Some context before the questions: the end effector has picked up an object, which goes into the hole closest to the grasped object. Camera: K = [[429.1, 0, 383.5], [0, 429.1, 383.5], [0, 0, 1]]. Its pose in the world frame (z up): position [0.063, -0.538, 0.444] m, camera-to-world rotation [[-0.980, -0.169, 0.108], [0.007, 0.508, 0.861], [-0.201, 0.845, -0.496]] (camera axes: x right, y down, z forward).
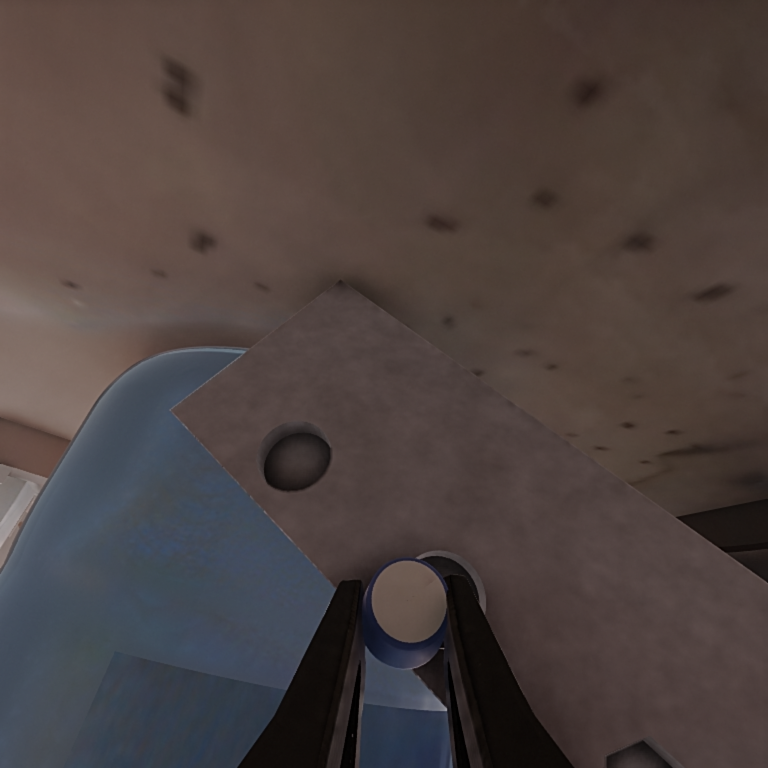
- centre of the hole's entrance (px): [441, 597]
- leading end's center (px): [402, 617]
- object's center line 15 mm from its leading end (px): [408, 600]
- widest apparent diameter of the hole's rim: 99 px
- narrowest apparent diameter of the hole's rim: 87 px
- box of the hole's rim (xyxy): [397, 550, 486, 649]
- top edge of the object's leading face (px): [400, 572]
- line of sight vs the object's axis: 13 degrees
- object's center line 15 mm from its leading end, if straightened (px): [404, 614]
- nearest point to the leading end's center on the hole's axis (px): [449, 591]
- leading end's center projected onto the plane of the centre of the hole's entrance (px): [400, 620]

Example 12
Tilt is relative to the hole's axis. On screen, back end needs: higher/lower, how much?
Lower, 10°

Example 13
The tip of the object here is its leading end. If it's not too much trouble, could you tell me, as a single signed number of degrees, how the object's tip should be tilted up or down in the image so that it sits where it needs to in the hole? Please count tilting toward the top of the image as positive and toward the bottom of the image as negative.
+10°

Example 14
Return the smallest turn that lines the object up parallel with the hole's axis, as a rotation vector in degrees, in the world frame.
[-11, 0, 1]

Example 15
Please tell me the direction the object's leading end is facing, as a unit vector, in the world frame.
[0.02, 0.98, 0.18]

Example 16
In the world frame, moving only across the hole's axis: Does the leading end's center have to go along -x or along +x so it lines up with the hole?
-x

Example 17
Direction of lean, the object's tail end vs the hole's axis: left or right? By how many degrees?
right, 4 degrees

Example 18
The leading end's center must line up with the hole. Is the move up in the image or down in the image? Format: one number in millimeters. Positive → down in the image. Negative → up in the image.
-5.4

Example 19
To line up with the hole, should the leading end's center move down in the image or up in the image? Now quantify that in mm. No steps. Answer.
up, 5.4 mm
